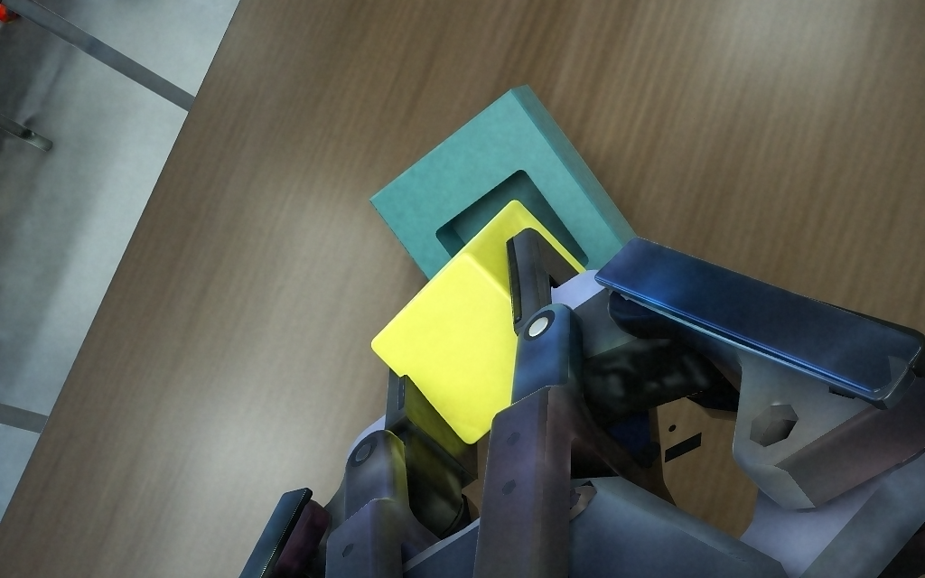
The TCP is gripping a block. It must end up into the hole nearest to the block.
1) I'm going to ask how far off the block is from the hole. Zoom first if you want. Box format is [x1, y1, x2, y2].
[330, 100, 670, 440]
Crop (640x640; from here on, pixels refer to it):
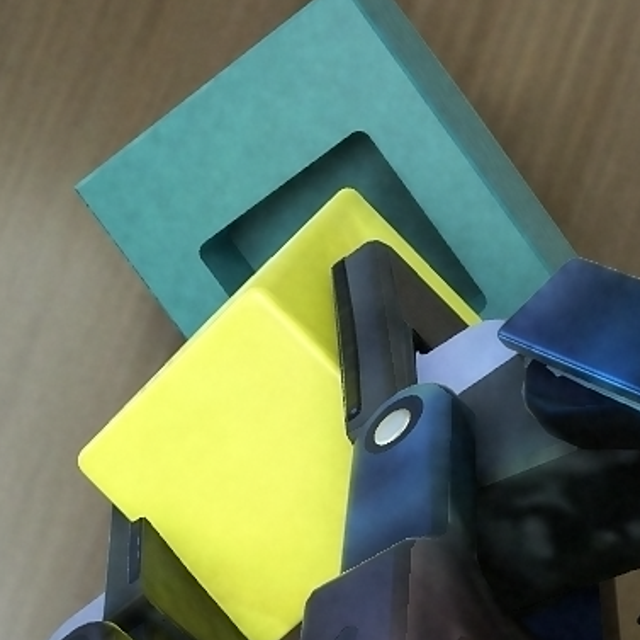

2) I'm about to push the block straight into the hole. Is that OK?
No. Turn the block 8° clockwise, as seen from its rear end. Move the block 3 mm to the left and 5 mm toward the top of the picture. Then slide it straight in.

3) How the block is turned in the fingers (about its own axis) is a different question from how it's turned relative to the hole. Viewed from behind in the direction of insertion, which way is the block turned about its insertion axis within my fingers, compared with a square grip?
Anticlockwise

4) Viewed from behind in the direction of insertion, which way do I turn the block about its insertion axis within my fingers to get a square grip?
Clockwise

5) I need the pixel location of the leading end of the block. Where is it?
(349, 331)

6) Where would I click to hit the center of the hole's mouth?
(340, 277)

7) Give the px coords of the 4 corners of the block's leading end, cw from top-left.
(203, 324), (348, 181), (502, 339), (350, 474)

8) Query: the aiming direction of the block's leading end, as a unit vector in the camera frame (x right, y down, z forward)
[0.22, -0.27, 0.94]

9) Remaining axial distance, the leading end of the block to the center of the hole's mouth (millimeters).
11 mm

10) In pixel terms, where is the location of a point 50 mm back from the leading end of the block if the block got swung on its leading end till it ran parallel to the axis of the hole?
(272, 442)

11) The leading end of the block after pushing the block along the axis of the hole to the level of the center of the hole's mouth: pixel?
(362, 313)

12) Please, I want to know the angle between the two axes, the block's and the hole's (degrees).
1°
